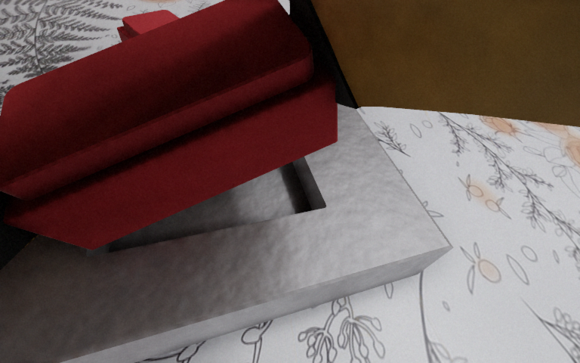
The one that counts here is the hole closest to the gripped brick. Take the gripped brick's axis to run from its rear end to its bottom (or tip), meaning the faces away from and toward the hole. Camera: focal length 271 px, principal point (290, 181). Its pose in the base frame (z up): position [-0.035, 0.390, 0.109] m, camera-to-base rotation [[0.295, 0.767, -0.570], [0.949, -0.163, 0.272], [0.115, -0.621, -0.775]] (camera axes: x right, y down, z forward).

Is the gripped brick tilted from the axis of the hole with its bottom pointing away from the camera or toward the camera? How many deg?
away, 6 degrees
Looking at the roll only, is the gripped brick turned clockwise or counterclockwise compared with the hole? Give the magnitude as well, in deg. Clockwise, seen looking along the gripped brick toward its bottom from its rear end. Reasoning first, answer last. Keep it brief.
Across its bottom, its midline runs from (89, 195) to (311, 99)
Matched to the hole, that would run from (89, 187) to (315, 106)
So it's rolled about 5° counterclockwise
So: counterclockwise, 5 degrees
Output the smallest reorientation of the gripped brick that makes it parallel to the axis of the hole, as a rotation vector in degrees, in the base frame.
[-18, -6, 0]
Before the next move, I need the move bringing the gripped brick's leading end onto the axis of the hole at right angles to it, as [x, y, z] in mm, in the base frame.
[0.1, 0.9, 0.0]
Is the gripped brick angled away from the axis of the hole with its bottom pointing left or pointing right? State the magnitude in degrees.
right, 18 degrees
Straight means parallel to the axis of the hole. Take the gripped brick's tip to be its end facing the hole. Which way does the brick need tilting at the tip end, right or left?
Left
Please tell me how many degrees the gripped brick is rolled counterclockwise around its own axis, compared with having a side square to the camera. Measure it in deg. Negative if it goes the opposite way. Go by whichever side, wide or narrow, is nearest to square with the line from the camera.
-15
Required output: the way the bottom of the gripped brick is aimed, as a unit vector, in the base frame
[-0.10, 0.31, -0.94]
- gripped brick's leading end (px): (202, 146)
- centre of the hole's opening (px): (212, 183)
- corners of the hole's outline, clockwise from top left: (99, 160), (294, 135), (327, 207), (85, 257)
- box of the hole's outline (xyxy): [85, 135, 327, 257]
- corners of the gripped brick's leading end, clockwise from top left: (88, 150), (289, 65), (339, 141), (90, 251)
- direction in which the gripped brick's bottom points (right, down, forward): [0.16, 0.46, 0.87]
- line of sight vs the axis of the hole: 39 degrees
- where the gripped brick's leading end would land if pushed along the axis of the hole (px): (209, 183)
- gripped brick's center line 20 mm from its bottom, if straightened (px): (190, 77)
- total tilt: 19 degrees
